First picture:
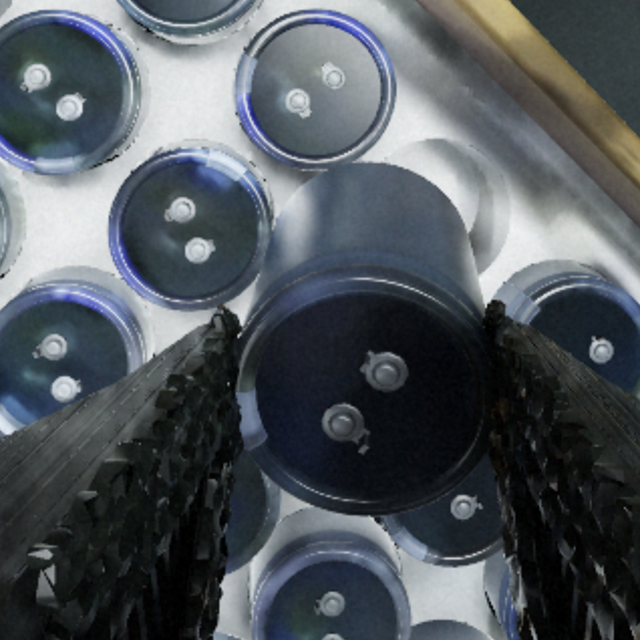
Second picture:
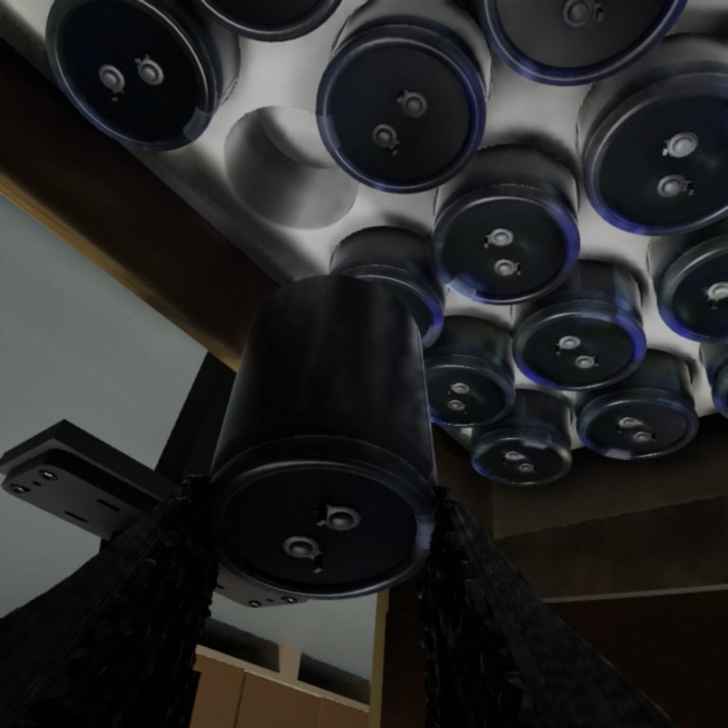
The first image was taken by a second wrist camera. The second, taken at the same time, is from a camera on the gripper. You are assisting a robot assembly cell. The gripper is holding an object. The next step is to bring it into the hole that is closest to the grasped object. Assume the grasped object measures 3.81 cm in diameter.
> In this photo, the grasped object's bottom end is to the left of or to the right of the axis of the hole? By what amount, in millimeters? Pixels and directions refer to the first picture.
Left, 25.4 mm
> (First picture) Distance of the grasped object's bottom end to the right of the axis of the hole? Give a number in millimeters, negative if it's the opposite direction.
-25.4
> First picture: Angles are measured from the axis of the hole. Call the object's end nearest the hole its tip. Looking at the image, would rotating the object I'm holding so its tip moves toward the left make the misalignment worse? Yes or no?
No
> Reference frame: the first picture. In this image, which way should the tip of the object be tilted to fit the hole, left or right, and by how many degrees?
Left, 8 degrees
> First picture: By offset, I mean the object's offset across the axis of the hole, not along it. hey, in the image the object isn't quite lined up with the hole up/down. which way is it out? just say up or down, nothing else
up
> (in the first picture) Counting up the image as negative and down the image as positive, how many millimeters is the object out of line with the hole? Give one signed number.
-1.0 mm
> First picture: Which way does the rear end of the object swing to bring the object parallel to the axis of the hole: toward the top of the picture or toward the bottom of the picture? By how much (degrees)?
Up, 13°
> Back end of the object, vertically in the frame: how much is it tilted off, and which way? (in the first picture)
13°, down
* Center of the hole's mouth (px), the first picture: [436, 214]
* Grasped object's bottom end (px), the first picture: [369, 255]
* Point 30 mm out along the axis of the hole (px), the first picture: [463, 233]
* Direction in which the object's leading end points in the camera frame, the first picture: [0.06, -0.24, 0.97]
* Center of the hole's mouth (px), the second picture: [290, 173]
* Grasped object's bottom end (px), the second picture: [335, 347]
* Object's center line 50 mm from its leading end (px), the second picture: [320, 538]
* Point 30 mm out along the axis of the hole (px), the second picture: [261, 239]
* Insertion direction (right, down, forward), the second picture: [0.17, -0.76, 0.63]
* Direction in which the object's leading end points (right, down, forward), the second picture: [0.01, -0.62, 0.78]
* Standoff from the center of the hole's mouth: 59.9 mm
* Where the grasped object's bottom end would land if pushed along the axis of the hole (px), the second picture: [377, 191]
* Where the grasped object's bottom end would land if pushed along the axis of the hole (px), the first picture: [338, 212]
